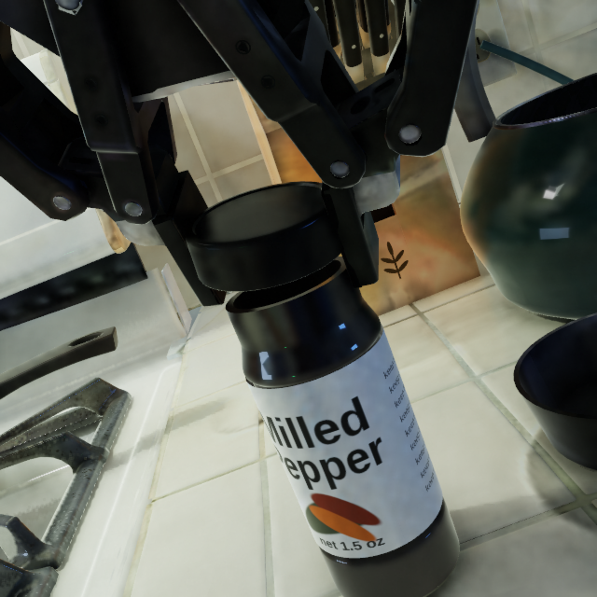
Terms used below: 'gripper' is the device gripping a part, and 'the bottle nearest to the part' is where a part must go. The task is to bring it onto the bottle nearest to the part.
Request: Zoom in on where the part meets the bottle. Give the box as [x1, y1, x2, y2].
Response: [130, 110, 420, 400]
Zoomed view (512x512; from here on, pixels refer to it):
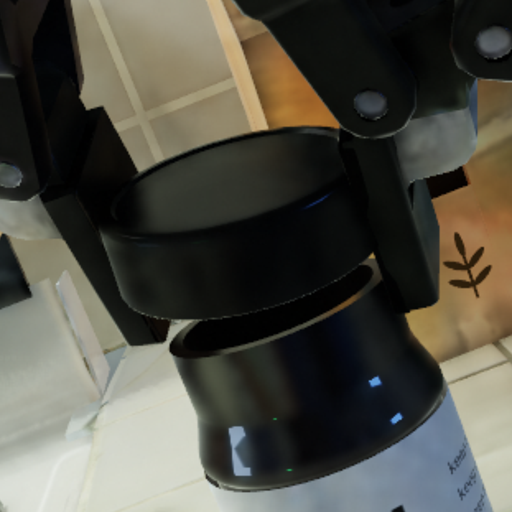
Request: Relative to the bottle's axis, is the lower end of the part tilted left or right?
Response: Left
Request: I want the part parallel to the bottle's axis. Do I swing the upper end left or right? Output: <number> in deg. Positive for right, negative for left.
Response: -5
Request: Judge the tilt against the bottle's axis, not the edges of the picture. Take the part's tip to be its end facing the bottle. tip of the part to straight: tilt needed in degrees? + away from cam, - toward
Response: -11°
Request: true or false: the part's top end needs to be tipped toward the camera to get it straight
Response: false
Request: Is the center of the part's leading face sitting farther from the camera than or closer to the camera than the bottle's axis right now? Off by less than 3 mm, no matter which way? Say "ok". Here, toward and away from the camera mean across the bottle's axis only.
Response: Closer
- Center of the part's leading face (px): (252, 255)
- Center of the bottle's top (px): (277, 305)
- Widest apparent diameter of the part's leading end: 274 px
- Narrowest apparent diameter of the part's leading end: 103 px
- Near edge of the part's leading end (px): (271, 308)
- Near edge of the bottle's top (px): (288, 334)
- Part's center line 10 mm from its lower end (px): (237, 198)
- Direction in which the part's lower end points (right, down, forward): [0.24, 0.87, 0.44]
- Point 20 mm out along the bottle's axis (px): (233, 196)
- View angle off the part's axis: 68 deg
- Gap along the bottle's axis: 10.7 mm
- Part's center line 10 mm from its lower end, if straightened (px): (230, 198)
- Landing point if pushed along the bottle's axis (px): (276, 314)
